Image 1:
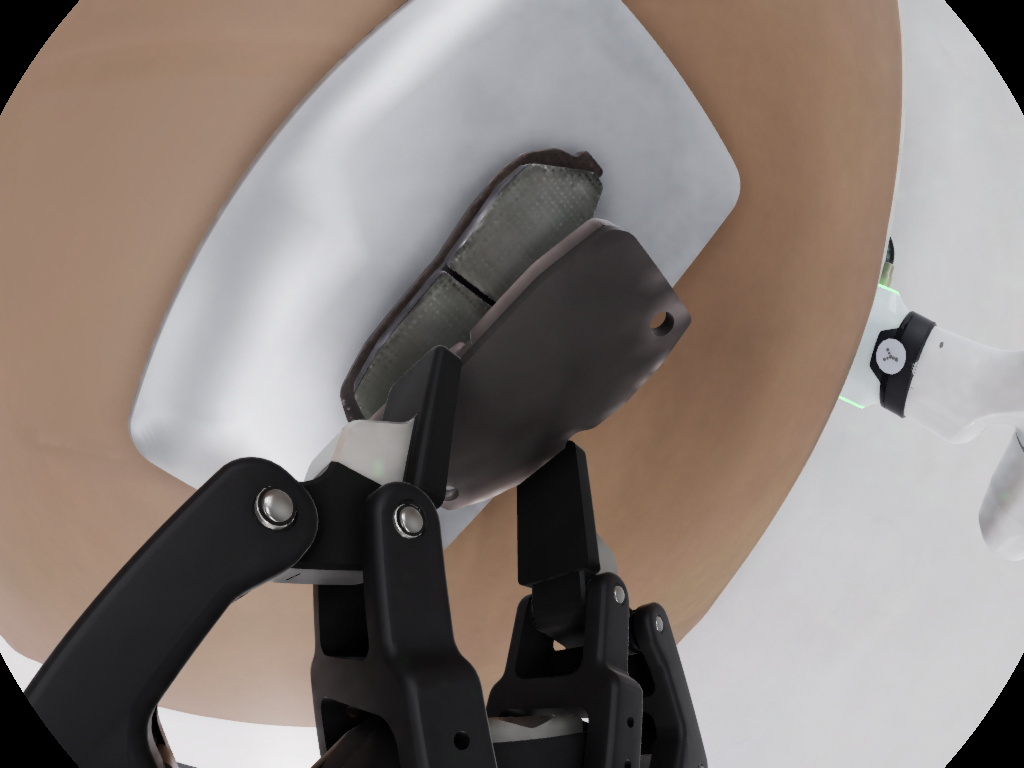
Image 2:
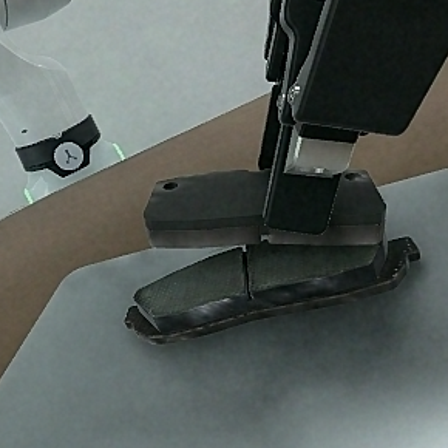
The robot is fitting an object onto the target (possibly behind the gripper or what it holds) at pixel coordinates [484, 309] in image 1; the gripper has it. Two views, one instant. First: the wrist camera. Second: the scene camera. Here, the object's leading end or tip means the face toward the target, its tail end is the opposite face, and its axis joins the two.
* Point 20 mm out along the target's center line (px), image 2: (235, 223)
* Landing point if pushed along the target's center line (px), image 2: (268, 252)
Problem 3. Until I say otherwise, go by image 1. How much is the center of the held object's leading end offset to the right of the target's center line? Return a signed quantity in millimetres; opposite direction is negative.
+0.2
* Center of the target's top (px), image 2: (251, 266)
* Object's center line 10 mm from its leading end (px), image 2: (258, 206)
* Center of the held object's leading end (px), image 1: (497, 356)
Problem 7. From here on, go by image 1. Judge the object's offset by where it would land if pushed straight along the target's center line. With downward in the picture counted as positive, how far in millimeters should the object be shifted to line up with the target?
-9.8 mm
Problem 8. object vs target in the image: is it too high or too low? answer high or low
low
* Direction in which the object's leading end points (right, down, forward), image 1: [-0.15, -0.55, 0.82]
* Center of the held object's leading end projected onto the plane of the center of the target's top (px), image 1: (485, 342)
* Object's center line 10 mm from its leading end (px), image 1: (502, 376)
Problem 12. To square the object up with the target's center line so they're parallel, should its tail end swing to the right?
Yes
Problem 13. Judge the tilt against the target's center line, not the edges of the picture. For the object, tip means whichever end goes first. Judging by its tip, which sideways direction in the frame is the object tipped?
Right
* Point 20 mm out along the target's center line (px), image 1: (508, 330)
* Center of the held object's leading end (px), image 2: (259, 228)
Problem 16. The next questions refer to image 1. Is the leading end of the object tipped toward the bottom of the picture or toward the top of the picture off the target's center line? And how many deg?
Up, 8 deg
